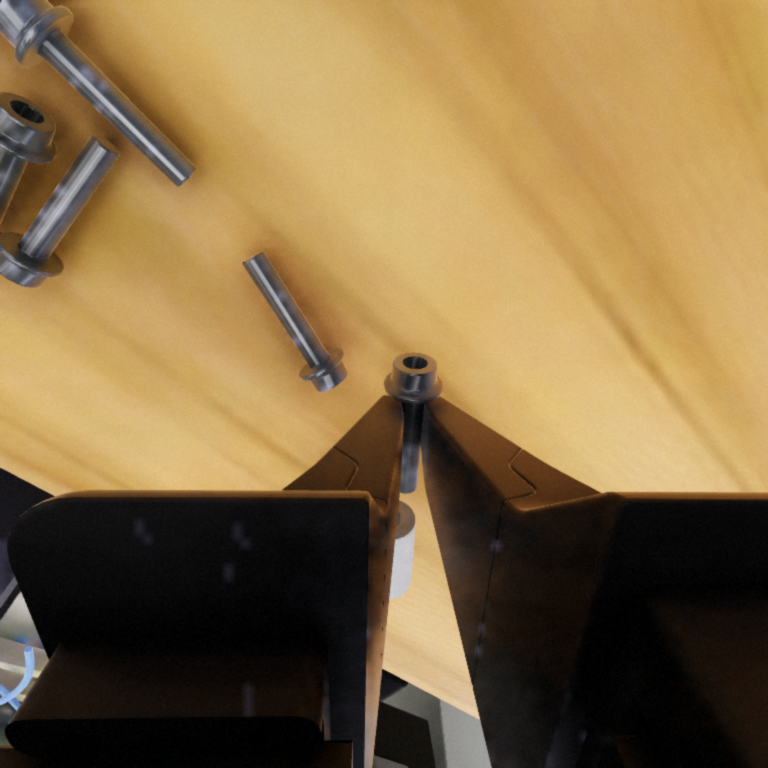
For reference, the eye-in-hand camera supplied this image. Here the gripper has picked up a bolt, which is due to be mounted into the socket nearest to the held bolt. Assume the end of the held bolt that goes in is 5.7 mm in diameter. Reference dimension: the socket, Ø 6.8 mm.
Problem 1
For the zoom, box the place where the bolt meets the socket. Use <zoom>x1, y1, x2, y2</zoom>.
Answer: <zoom>280, 340, 500, 560</zoom>
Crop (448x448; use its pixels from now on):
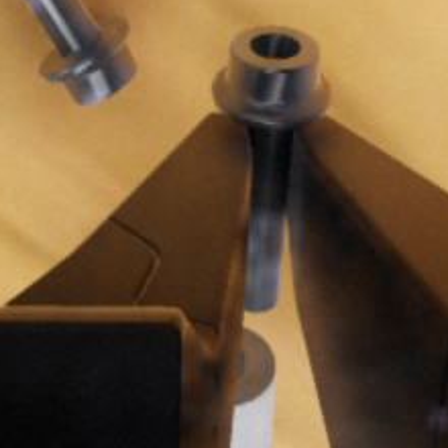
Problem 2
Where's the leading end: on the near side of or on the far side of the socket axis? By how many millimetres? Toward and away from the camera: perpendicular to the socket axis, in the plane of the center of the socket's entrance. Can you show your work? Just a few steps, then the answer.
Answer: Leading end at (255, 298), socket at (221, 362)
Gap along the axis ≈ 10.1 mm
Pushed straight in, it lands at (252, 354)
Its miss has a component of 10.7 px to the far side
Scale that way ≈ 5.95 px/mm
Offset = 10.7 / 5.95 = 1.8 mm
=> 1.8 mm to the far side
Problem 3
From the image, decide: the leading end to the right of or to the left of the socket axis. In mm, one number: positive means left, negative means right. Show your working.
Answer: Leading end at (255, 298), socket at (221, 362)
Gap along the axis ≈ 10.1 mm
Pushed straight in, it lands at (252, 354)
Its miss has a component of 30.8 px right
Scale that way ≈ 7.72 px/mm
Offset = 30.8 / 7.72 = 4.0 mm
=> -4.0
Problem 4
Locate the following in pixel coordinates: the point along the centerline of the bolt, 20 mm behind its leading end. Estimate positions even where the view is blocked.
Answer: (265, 170)
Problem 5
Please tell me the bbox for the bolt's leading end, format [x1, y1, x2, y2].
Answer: [232, 281, 278, 315]
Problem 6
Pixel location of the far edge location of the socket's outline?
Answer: (222, 342)
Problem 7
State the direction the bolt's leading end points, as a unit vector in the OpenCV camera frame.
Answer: [-0.03, 0.84, 0.54]
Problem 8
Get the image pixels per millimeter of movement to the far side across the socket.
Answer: 6.0
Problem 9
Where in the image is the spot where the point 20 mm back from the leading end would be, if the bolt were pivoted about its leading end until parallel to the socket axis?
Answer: (263, 170)
